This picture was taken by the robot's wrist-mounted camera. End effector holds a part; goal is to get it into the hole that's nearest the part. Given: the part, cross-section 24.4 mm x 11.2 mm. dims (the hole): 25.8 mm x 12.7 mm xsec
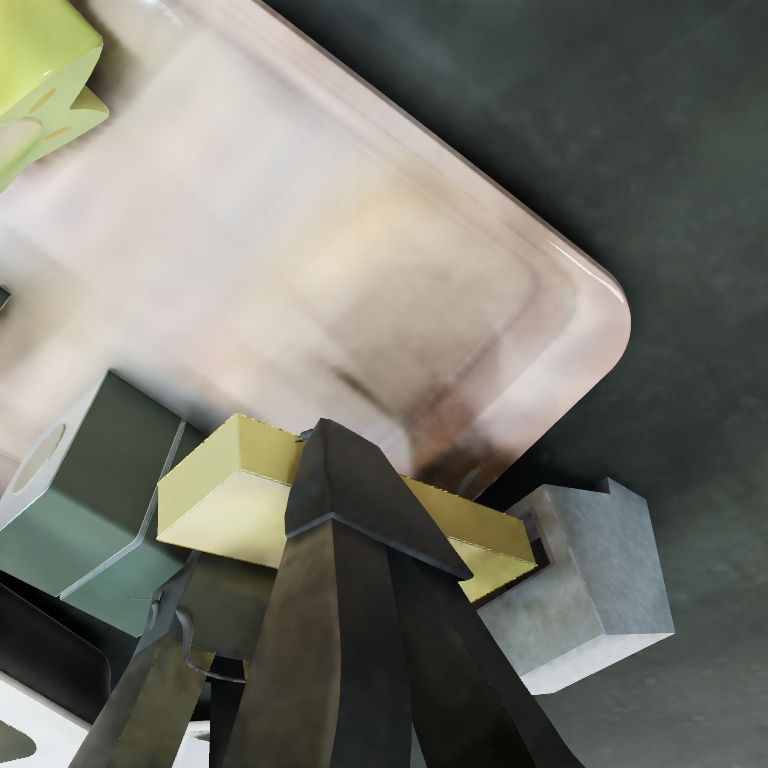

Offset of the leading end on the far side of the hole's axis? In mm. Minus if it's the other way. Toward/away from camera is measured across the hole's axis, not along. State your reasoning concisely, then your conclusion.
Leading end at (489, 566), hole at (500, 563)
Gap along the axis ≈ 5.8 mm
Pushed straight in, it lands at (507, 567)
Its miss has a component of 6.7 px closer to the camera
Scale that way ≈ 3.28 px/mm
Offset = 6.7 / 3.28 = 2.0 mm
Final answer: -2.0
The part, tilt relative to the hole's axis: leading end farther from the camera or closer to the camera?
farther
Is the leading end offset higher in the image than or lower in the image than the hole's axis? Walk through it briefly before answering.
Leading end at (489, 566), hole at (500, 563)
Gap along the axis ≈ 5.8 mm
Pushed straight in, it lands at (507, 567)
Its miss has a component of 3.9 px down in the image
Scale that way ≈ 4.47 px/mm
Offset = 3.9 / 4.47 = 0.9 mm
Final answer: lower
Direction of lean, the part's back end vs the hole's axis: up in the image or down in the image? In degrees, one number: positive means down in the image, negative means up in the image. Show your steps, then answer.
Leading end at (489, 566)
50 mm back along its center line: (318, 514)
If it were straight, that would be at (304, 557)
The difference has a component of 43.2 px up in the image
At about 5.51 px/mm, that's 43.2 / 5.51 = 7.8 mm
Its back end leans asin(7.8 / 50) = 9° that way, so its leading end points down in the image
Final answer: -9
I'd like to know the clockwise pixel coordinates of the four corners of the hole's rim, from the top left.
(456, 562), (529, 512), (550, 563), (473, 612)
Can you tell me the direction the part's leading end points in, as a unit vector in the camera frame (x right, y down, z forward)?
[0.72, 0.33, 0.61]
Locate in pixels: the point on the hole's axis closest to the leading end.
(483, 562)
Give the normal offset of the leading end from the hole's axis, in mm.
2.2 mm
